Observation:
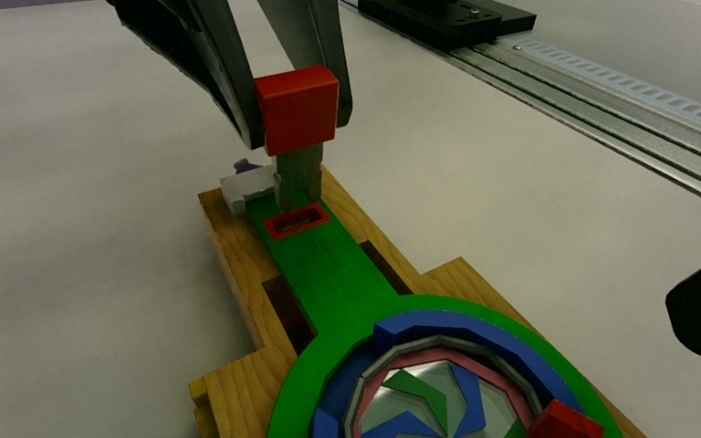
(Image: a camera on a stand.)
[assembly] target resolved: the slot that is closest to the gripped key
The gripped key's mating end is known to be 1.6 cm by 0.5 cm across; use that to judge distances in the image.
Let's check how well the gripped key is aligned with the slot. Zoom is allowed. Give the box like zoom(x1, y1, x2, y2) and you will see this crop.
zoom(180, 50, 410, 280)
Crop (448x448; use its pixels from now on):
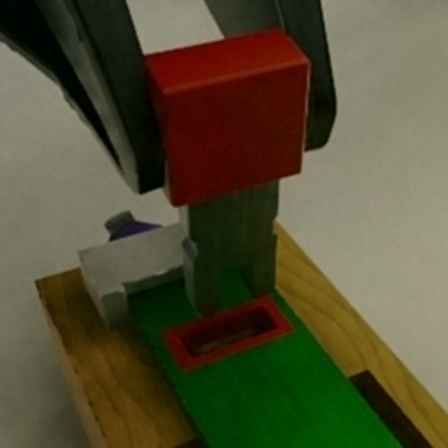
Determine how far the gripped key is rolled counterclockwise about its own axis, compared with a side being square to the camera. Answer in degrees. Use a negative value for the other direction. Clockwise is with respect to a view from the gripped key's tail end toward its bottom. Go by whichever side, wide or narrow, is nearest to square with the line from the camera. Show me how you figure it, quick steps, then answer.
Across its bottom, its midline runs from [195, 314] to [266, 291]
Square to the camera, that would run from [193, 303] to [269, 302]
So it's rolled about 22° counterclockwise
Answer: 22
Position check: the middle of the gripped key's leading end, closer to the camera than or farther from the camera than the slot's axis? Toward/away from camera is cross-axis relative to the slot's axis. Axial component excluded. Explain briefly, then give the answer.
Bottom at [231, 302], slot at [227, 331]
Gap along the axis ≈ 4.6 mm
Pushed straight in, it lands at [233, 321]
Its miss has a component of 9.7 px farther from the camera
Scale that way ≈ 3.48 px/mm
Offset = 9.7 / 3.48 = 2.8 mm
Answer: farther
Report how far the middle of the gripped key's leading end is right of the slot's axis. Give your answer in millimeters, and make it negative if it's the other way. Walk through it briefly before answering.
Bottom at [231, 302], slot at [227, 331]
Gap along the axis ≈ 4.6 mm
Pushed straight in, it lands at [233, 321]
Its miss has a component of 6.5 px right
Scale that way ≈ 5.25 px/mm
Offset = 6.5 / 5.25 = 1.2 mm
Answer: 1.2
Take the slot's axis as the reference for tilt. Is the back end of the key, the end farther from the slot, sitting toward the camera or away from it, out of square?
Toward the camera
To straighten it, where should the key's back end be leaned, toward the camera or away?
It should be leaned away from the camera.
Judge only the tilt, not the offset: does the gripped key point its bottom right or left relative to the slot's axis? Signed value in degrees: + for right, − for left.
-2
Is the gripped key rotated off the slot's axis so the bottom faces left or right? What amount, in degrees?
2 degrees left
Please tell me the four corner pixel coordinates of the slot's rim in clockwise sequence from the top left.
[177, 336], [261, 307], [276, 326], [191, 357]
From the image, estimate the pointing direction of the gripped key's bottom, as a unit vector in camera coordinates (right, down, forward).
[-0.09, 0.62, 0.78]
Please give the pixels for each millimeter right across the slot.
5.3
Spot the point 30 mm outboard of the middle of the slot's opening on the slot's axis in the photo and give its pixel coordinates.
[214, 196]
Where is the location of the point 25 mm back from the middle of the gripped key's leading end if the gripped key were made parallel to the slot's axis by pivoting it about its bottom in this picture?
[221, 189]
